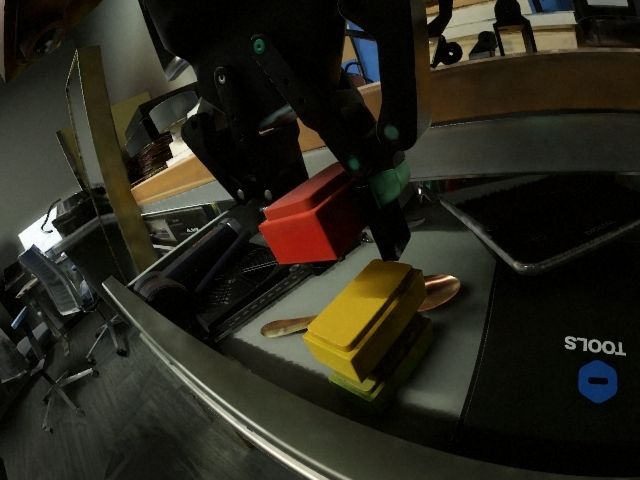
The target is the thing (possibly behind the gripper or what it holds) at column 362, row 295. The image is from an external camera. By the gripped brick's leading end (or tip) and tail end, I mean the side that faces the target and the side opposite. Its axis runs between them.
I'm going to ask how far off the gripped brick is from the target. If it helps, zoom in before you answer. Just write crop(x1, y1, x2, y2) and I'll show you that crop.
crop(220, 150, 500, 430)
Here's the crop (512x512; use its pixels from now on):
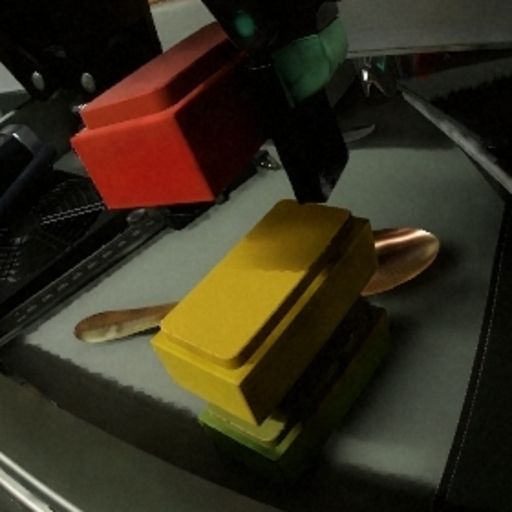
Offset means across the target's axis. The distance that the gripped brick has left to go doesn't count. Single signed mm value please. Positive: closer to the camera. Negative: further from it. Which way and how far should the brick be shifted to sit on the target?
9.9
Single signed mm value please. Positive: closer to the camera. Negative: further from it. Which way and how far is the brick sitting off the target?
-9.9
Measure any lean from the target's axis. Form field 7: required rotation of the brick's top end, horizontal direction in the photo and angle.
Right, 5°
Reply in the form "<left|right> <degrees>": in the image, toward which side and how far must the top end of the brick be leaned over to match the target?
right 5
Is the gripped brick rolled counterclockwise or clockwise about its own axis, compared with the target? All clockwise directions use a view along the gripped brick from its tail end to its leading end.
counterclockwise
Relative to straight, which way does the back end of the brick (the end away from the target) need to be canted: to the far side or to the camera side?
Camera side
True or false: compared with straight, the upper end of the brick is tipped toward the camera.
False
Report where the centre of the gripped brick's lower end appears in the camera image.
(228, 133)
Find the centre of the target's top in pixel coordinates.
(260, 266)
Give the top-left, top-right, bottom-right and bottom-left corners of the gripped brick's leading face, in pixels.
(108, 210), (236, 92), (326, 71), (215, 201)
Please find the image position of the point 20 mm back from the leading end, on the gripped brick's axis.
(195, 62)
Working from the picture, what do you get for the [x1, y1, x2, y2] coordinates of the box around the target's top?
[153, 196, 357, 363]
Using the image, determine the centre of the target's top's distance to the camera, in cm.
14.5 cm
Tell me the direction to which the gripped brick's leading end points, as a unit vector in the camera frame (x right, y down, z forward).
[0.42, 0.85, 0.32]
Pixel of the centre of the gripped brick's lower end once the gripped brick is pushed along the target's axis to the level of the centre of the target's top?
(266, 241)
